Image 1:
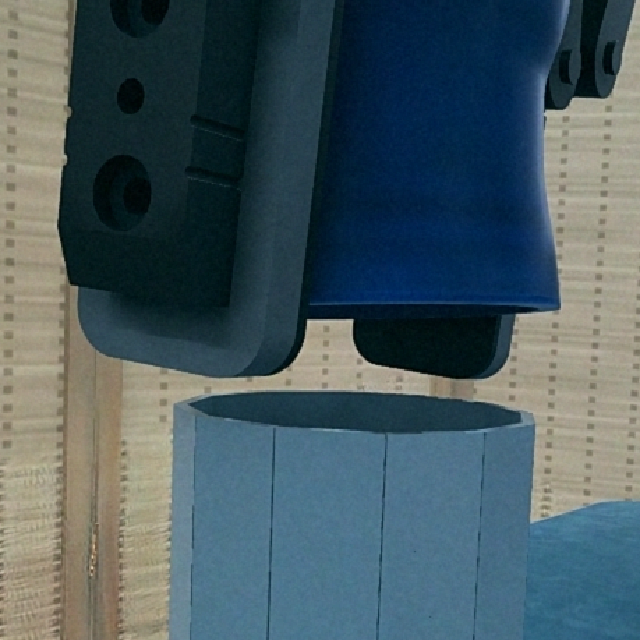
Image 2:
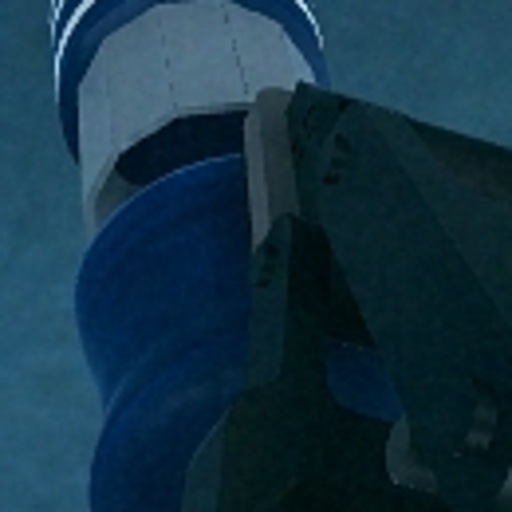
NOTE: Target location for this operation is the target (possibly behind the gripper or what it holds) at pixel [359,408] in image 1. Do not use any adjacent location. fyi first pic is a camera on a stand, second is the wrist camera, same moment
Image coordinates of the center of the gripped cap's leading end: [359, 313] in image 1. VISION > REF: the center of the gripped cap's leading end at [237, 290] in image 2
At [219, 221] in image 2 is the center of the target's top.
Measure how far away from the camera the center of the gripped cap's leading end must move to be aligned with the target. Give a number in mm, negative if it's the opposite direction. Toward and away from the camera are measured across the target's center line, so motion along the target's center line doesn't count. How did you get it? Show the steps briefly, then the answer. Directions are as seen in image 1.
Image 1: leading end at [359, 313], target at [359, 408]
Image 2: leading end at [237, 290], target at [219, 221]
Let g be the gap along the axis, d the offset away from image 1's camera, and s the offset to the right in image 1
s ≈ -0.5 mm
In image 1 it looks 11.2 mm out along the axis: 0.99 g + 0.11 d = 11.2
In image 2 it looks 10.2 mm out along the axis: 0.57 g + 0.82 d + 0.02 s = 10.2
Solving: g = 10.8 mm, d = 5.0 mm
Final answer: -5.0
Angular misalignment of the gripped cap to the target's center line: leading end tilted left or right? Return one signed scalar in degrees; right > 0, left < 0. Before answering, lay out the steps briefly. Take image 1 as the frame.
Leading end at [359, 313]
30 mm back along its center line: [353, 53]
If it were straight, that would be at [369, 49]
The difference has a component of 16.5 px left
At about 8.74 px/mm, that's 16.5 / 8.74 = 1.9 mm
Its back end leans asin(1.9 / 30) = 4° that way, so its leading end points right
Final answer: 4
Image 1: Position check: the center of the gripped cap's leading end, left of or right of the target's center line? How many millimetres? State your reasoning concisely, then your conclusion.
Leading end at [359, 313], target at [359, 408]
Gap along the axis ≈ 10.7 mm
Pushed straight on, it lands at [355, 403]
Its miss has a component of 4.1 px left
Scale that way ≈ 8.66 px/mm
Offset = 4.1 / 8.66 = 0.5 mm
Final answer: 0.5 mm left
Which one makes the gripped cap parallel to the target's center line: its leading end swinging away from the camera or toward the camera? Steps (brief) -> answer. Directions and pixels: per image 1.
Leading end at [359, 313]
30 mm back along its center line: [353, 53]
If it were straight, that would be at [369, 49]
The difference has a component of 3.7 px away from the camera
At about 2.09 px/mm, that's 3.7 / 2.09 = 1.8 mm
Its back end leans asin(1.8 / 30) = 3° that way, so its leading end points toward the camera
Final answer: Away
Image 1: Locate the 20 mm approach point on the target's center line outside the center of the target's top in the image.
[366, 230]
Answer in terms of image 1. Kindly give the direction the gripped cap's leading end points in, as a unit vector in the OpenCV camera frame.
[0.02, 1.00, 0.05]
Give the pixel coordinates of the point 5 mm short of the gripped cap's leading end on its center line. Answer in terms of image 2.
[244, 313]
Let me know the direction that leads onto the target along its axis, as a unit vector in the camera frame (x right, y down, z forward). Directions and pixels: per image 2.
[-0.10, -0.47, 0.88]
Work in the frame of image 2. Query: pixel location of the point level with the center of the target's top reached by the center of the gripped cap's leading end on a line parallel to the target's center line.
[228, 247]
